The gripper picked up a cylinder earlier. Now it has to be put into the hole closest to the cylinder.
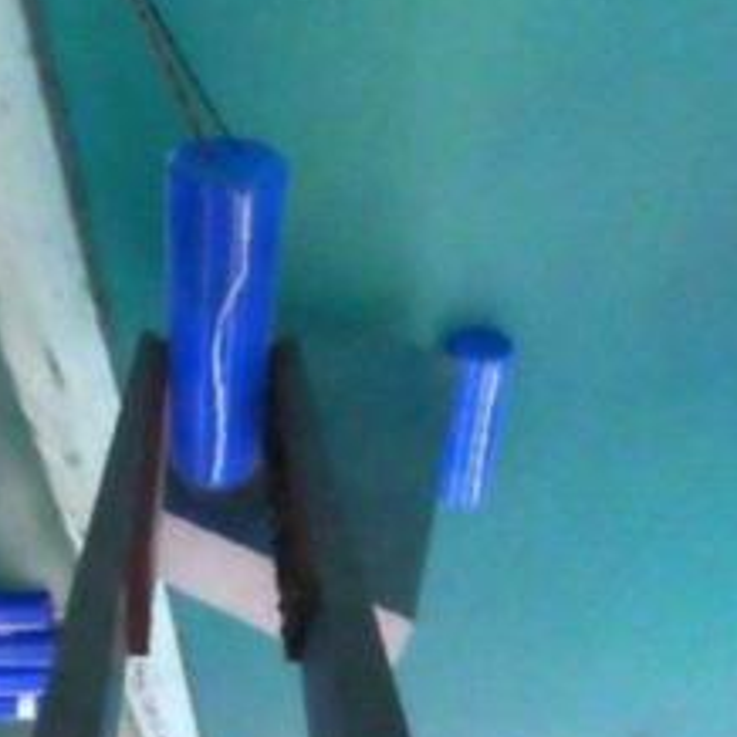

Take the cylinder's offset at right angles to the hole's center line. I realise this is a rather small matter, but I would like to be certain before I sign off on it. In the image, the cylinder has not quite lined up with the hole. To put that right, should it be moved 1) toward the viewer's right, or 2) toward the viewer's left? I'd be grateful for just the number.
1
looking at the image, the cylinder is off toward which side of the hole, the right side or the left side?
the left side
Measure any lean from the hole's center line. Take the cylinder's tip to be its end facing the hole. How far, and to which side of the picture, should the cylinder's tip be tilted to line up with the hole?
3° to the left
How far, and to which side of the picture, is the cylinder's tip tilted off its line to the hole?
3° to the right
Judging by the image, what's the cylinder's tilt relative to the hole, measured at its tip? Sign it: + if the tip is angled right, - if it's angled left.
3°
